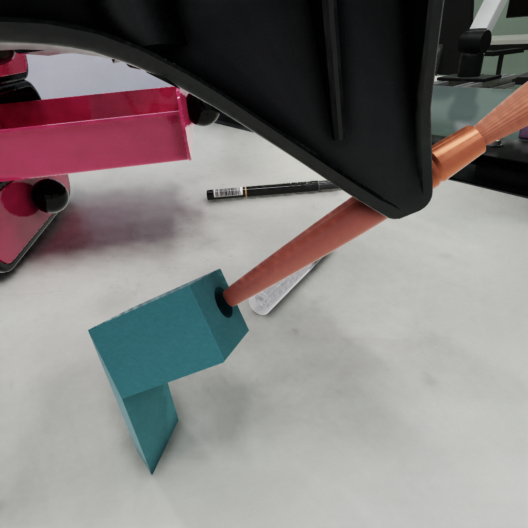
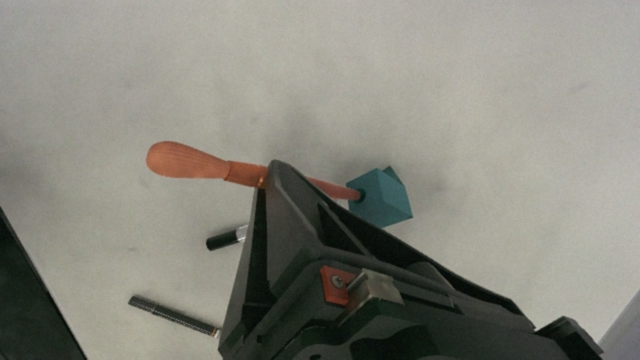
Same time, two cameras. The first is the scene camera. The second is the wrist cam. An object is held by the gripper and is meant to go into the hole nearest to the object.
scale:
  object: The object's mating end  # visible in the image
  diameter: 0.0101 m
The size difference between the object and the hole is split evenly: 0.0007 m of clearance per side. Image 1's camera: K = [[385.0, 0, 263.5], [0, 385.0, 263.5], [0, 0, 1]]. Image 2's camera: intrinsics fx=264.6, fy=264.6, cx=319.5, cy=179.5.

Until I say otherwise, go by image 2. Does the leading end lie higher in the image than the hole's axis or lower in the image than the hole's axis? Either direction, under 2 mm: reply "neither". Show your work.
Leading end at [357, 195], hole at [358, 196]
Gap along the axis ≈ 0.8 mm
Pushed straight in, it lands at [358, 196]
Its miss has a component of 0.4 px down in the image
Scale that way ≈ 1.46 px/mm
Offset = 0.4 / 1.46 = 0.3 mm
Answer: neither
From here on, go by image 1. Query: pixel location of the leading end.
[225, 300]
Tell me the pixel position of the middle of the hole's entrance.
[223, 301]
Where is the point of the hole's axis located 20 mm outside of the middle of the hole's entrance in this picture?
[275, 280]
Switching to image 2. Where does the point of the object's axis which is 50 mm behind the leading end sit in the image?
[300, 184]
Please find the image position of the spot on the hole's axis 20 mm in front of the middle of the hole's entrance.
[340, 186]
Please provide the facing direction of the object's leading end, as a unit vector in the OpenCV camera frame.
[0.74, 0.17, 0.65]
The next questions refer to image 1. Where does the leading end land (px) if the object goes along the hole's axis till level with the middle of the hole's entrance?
[223, 301]
